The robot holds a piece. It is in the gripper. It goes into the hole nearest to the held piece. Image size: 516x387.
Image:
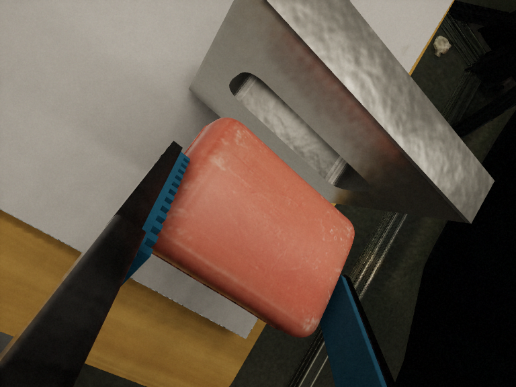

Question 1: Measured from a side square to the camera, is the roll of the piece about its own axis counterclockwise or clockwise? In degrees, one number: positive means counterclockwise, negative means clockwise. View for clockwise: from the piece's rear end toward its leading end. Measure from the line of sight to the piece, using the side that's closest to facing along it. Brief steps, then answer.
Across its leading end, its midline runs from [221, 119] to [339, 222]
Square to the camera, that would run from [213, 136] to [361, 217]
So it's rolled about 26° clockwise
=> -26

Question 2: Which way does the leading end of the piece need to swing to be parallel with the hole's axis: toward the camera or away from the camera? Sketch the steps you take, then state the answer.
If it were straight, the piece would be seen about 75° from end-on
It's seen about 63° from end-on
Its rear end leans 75 - 63 = 12° toward the camera, so its leading end points away from the camera
=> Toward

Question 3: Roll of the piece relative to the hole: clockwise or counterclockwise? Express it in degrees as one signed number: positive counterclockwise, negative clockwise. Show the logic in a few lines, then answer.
Across its leading end, its midline runs from [221, 119] to [339, 222]
Matched to the hole, that would run from [220, 120] to [341, 222]
So it's rolled about 2° clockwise
=> -2

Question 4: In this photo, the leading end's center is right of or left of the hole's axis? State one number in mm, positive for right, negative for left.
4.4

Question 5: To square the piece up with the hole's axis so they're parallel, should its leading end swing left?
No

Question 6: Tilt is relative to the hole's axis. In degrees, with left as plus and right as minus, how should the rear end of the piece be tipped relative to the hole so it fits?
+5°

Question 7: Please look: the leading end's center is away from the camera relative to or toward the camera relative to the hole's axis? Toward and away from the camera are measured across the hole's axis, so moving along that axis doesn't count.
Toward

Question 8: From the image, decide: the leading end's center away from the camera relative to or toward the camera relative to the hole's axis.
Toward

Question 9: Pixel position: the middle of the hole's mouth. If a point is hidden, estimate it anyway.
[300, 139]

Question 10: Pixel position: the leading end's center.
[286, 176]

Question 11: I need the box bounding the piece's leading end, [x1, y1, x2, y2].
[218, 116, 349, 222]

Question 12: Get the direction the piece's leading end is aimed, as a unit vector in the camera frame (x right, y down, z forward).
[0.47, -0.80, 0.37]

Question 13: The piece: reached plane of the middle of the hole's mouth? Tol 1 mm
No

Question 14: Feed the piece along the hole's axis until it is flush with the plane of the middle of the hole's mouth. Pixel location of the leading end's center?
[313, 137]
